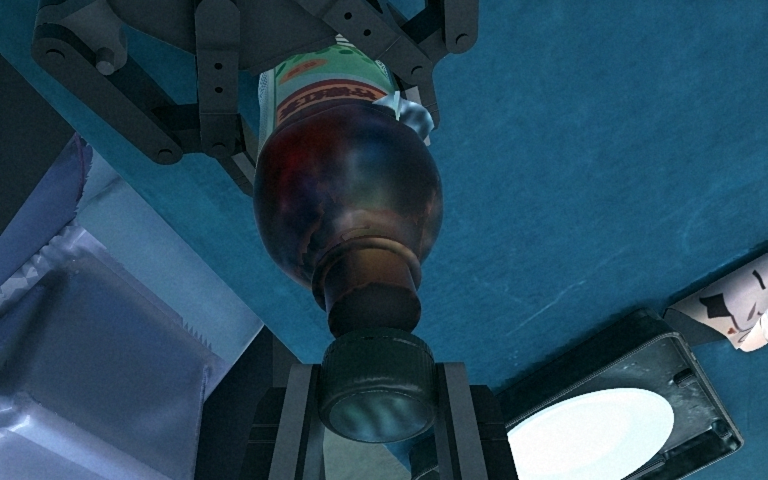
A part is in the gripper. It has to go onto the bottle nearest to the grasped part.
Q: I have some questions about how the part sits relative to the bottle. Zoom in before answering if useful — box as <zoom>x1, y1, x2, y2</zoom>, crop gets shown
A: <zoom>230, 250, 460, 480</zoom>
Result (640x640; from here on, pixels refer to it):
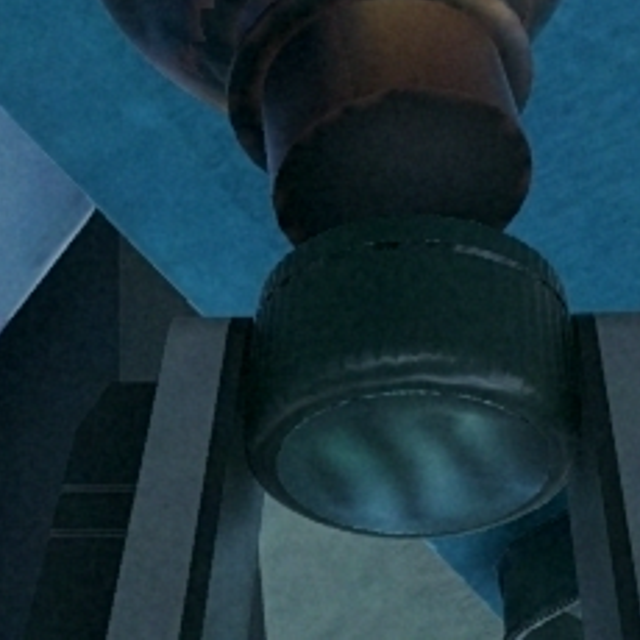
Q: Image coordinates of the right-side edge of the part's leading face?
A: (567, 297)
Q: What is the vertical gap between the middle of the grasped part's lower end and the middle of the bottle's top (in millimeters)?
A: 10.4
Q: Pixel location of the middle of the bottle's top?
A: (404, 187)
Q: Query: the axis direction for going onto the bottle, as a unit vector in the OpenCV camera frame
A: [-0.17, -0.58, 0.80]
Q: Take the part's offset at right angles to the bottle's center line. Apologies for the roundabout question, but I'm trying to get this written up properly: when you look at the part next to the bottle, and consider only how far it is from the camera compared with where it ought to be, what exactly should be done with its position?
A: Move it closer to the camera
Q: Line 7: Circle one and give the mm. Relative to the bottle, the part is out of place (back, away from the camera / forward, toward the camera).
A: Back, away from the camera, 5.3 mm
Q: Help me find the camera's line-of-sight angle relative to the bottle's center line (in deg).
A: 45.3
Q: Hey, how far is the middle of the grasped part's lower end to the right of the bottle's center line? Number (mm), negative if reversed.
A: -1.7
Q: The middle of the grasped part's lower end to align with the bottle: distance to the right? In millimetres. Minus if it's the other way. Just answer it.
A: 1.7
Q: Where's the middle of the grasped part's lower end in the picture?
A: (412, 310)
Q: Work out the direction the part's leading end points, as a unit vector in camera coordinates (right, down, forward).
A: [-0.01, -0.67, 0.74]
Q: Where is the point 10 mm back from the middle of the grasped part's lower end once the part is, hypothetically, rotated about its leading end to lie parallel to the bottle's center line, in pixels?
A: (431, 398)
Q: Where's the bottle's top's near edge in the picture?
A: (383, 90)
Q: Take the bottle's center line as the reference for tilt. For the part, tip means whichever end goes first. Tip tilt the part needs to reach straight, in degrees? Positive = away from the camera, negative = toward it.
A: +4.4°
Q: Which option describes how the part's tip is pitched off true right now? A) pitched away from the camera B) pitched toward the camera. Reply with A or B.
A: B
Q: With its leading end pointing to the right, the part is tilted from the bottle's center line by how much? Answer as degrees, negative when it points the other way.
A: 9.7
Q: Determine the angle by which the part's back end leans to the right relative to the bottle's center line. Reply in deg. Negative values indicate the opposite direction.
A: -9.7
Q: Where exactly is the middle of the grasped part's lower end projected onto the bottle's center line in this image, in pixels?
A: (422, 268)
